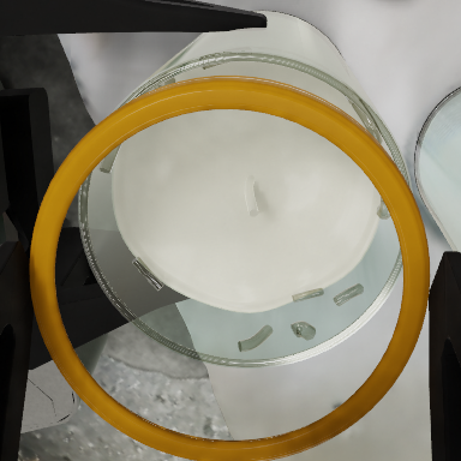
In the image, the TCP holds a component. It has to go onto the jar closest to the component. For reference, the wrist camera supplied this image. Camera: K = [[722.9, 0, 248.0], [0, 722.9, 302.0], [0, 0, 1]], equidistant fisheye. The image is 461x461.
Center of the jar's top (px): (244, 222)
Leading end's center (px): (229, 275)
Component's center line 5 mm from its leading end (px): (227, 283)
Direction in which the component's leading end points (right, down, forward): [0.02, -0.33, 0.94]
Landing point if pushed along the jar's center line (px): (233, 251)
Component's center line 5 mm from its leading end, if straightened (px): (227, 286)
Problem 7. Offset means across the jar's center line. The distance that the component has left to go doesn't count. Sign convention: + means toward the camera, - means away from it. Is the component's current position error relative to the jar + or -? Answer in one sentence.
The error is -.
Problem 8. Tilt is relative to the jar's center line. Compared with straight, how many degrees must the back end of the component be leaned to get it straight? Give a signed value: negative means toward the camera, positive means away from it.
+7°
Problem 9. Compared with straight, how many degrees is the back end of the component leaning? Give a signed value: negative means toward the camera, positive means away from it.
-7°
